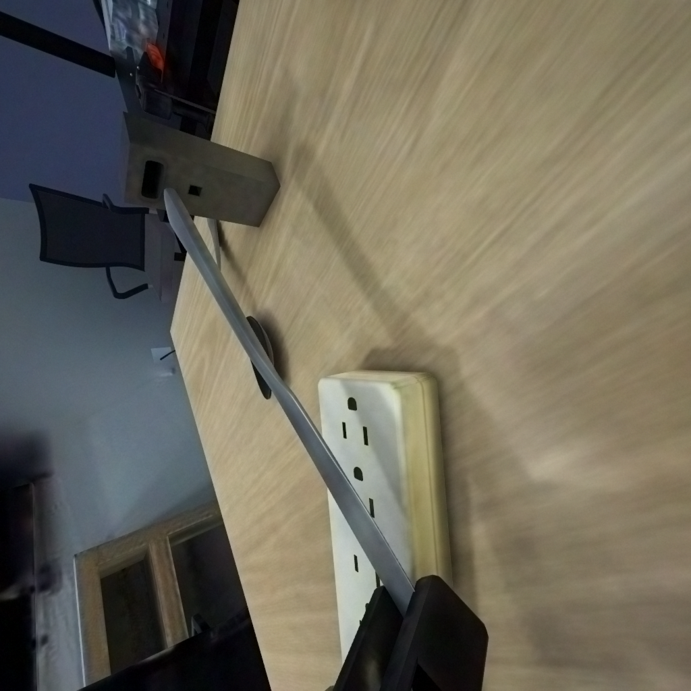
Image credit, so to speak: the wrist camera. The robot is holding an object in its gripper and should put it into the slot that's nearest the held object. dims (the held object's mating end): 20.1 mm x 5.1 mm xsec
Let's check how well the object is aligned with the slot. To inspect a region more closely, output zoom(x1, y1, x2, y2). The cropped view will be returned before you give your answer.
zoom(40, 70, 320, 350)
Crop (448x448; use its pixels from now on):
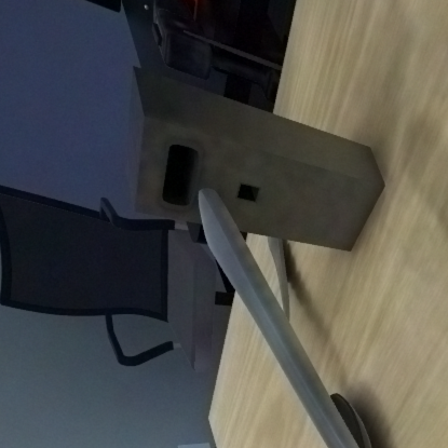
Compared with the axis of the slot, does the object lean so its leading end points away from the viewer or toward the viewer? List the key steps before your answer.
Leading end at [203, 204]
50 mm back along its center line: [265, 312]
If it were straight, that would be at [236, 333]
The difference has a component of 13.6 px toward the viewer
At about 2.13 px/mm, that's 13.6 / 2.13 = 6.4 mm
Its tail end leans asin(6.4 / 50) = 7° that way, so its leading end points away from the viewer
Answer: Away
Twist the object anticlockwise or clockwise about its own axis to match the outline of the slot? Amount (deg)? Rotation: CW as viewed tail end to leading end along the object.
Clockwise, 13 degrees
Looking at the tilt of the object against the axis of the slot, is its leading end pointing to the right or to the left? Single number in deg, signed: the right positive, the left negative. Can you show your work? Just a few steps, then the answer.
Leading end at [203, 204]
50 mm back along its center line: [265, 312]
If it were straight, that would be at [236, 333]
The difference has a component of 32.9 px to the right
At about 3.75 px/mm, that's 32.9 / 3.75 = 8.8 mm
Its tail end leans asin(8.8 / 50) = 10° that way, so its leading end points to the left
Answer: -10
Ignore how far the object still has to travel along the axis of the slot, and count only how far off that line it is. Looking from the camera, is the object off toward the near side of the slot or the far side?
Near side
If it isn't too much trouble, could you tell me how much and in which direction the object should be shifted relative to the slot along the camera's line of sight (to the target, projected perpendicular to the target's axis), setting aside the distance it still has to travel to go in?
4.3 mm away from the camera
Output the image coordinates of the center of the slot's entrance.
[180, 177]
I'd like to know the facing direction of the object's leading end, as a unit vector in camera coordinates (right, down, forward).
[-0.54, -0.78, 0.32]
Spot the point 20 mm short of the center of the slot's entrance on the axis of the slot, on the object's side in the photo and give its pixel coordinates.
[191, 222]
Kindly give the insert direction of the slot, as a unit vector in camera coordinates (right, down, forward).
[-0.36, -0.89, 0.29]
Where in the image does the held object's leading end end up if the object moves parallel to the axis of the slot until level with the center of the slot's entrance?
[194, 165]
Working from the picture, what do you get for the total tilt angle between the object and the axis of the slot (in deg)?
13 degrees
